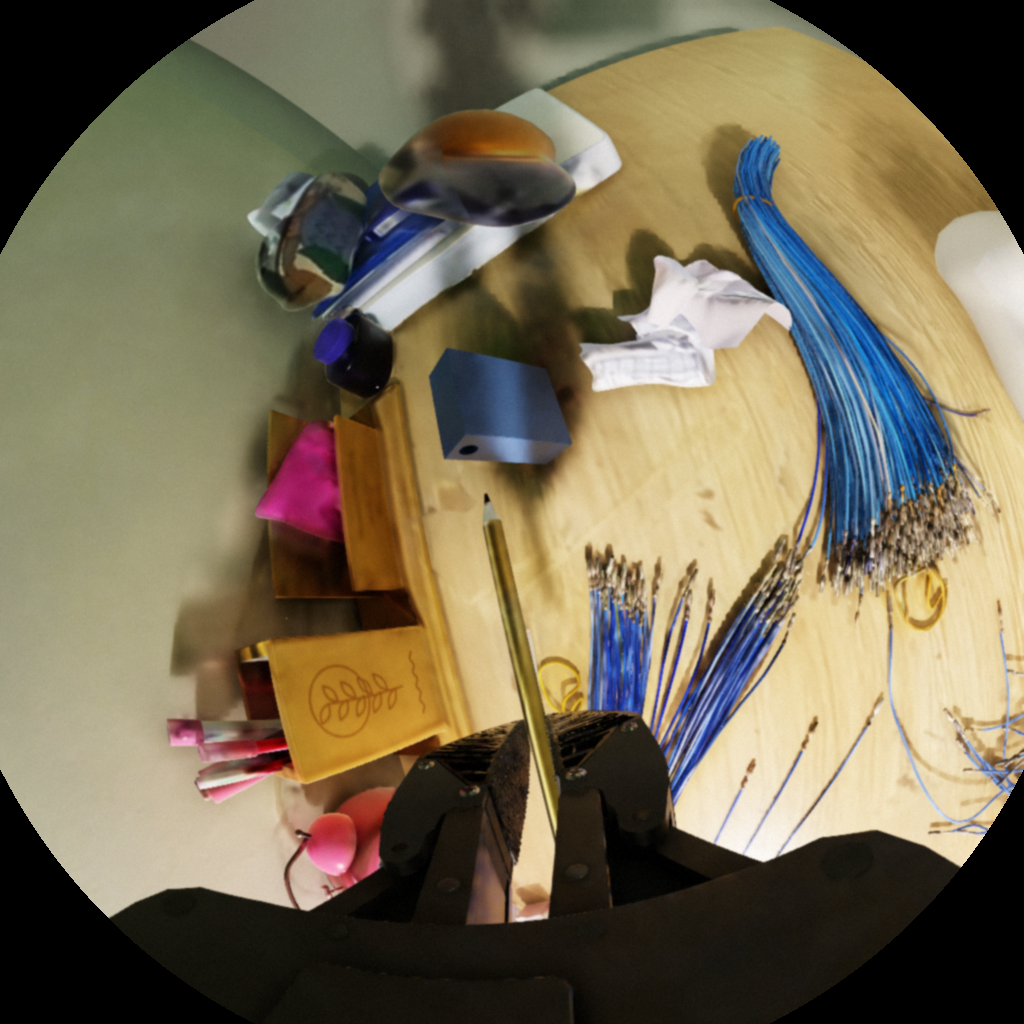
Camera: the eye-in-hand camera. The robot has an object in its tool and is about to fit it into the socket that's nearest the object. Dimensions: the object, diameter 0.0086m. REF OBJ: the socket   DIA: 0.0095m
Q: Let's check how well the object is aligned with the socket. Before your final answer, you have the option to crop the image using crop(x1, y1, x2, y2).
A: crop(410, 400, 560, 550)
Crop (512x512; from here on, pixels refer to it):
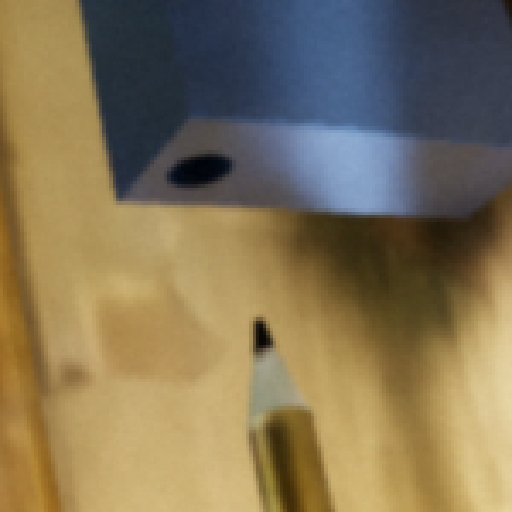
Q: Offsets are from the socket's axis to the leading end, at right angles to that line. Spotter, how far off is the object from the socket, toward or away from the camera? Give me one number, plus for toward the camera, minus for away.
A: +6 mm
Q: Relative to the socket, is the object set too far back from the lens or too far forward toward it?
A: Too far forward toward the lens, 6 mm.
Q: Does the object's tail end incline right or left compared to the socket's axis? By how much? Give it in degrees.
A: left, 1 degree
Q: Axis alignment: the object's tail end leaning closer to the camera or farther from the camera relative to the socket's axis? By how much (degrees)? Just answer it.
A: closer, 4 degrees
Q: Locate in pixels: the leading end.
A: (257, 318)
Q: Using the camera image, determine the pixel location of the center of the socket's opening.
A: (199, 171)
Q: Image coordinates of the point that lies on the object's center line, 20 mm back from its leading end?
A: (287, 461)
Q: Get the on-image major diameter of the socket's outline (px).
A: 66 px
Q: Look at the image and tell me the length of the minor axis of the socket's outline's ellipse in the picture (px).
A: 30 px
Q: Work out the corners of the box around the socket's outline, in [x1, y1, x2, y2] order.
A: [167, 154, 232, 187]
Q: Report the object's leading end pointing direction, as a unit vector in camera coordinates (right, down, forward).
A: [-0.21, -0.91, 0.36]
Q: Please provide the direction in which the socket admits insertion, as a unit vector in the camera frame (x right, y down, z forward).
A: [-0.24, -0.93, 0.29]
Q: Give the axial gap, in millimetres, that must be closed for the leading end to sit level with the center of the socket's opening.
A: 26 mm
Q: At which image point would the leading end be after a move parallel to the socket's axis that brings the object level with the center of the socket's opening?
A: (217, 146)
